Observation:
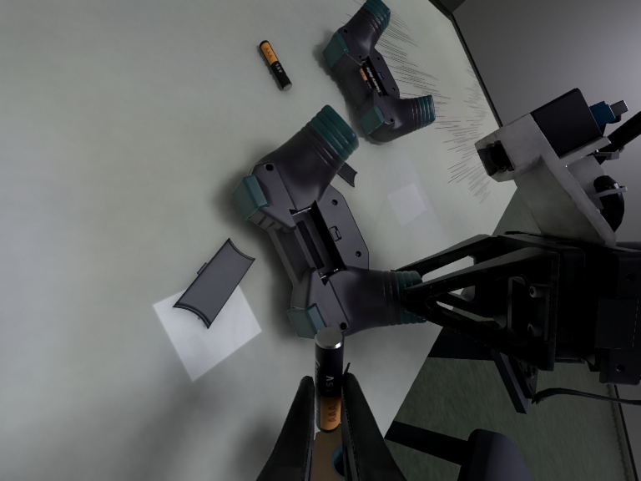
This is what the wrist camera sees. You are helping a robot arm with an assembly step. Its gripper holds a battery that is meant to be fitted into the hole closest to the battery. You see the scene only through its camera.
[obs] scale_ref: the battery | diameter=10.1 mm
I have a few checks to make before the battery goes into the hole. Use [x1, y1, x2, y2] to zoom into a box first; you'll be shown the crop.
[240, 311, 410, 481]
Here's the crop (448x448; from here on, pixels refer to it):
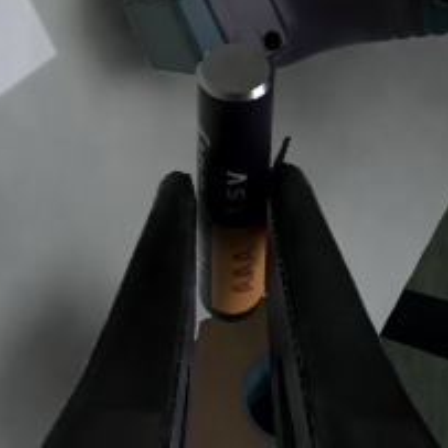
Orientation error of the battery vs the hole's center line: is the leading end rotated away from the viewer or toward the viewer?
toward
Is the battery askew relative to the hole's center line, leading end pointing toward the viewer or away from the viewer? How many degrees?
toward, 2°
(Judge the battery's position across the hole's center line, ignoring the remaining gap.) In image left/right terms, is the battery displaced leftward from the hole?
Yes
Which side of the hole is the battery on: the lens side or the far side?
the far side
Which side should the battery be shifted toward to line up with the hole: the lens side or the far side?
the lens side
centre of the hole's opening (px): (279,395)
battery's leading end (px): (230,293)
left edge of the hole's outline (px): (245,391)
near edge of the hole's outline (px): (279,437)
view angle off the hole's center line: 25°
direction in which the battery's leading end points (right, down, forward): [0.00, 0.93, 0.38]
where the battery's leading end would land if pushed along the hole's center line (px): (230,366)
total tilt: 2°
